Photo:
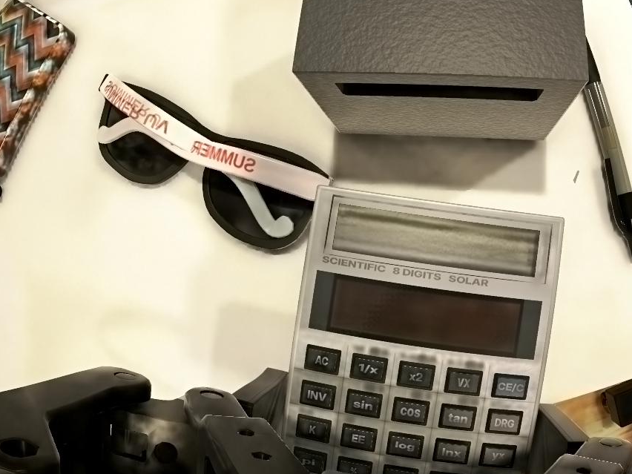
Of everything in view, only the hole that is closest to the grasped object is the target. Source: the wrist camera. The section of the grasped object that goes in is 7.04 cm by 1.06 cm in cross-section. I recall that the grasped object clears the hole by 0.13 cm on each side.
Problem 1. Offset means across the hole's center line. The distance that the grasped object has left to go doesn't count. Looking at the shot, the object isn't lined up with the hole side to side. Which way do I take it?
Left

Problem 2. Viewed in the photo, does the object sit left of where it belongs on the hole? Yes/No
No

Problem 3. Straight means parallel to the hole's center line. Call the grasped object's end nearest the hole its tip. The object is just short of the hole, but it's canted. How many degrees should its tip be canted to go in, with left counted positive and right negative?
+5.2°

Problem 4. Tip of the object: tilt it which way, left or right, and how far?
5.2° to the left

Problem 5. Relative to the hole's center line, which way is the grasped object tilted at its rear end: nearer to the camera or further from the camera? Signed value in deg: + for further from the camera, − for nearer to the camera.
-0.7

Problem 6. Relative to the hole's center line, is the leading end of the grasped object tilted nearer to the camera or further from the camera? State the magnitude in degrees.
0.7° further

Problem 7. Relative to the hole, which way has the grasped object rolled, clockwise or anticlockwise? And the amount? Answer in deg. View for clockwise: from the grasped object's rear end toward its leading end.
1.5° clockwise

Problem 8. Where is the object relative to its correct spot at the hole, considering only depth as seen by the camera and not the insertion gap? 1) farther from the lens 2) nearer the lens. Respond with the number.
2

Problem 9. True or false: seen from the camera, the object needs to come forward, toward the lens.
False
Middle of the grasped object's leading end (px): [440, 203]
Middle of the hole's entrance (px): [439, 91]
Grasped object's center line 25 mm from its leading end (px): [428, 291]
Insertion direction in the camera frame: [0.05, -0.98, 0.21]
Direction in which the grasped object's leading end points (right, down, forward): [0.14, -0.97, 0.22]
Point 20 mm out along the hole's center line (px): [436, 146]
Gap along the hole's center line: 43 mm
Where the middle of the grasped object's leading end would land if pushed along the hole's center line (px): [446, 63]
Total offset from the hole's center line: 25 mm
